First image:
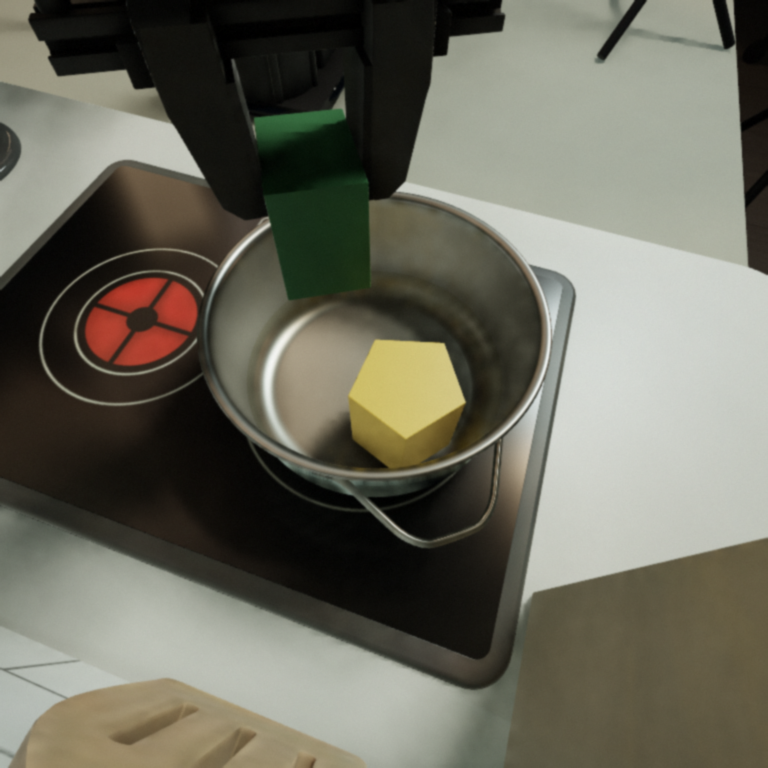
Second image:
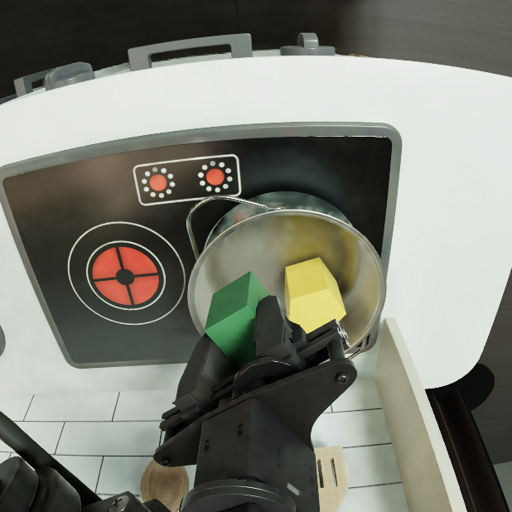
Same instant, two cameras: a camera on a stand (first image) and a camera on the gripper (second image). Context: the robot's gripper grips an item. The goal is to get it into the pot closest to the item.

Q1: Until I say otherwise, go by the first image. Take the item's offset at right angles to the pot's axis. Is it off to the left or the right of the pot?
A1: left

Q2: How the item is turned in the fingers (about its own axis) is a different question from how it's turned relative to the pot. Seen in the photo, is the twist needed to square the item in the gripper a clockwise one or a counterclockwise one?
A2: It's a counterclockwise twist.

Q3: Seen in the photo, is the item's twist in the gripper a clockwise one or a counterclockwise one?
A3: It's a clockwise twist.

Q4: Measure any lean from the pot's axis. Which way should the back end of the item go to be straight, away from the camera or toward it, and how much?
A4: Toward the camera, 6 degrees.

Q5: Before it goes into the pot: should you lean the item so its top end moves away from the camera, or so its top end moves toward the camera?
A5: toward

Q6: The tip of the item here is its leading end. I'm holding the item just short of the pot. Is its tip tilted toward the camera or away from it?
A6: Toward the camera.

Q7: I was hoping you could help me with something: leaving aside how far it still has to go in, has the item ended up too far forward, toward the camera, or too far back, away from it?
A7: back

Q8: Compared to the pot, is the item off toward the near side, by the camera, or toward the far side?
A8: Toward the far side, 15.3 mm.

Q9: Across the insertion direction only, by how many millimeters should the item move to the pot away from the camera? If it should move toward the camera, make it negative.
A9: -15.3 mm
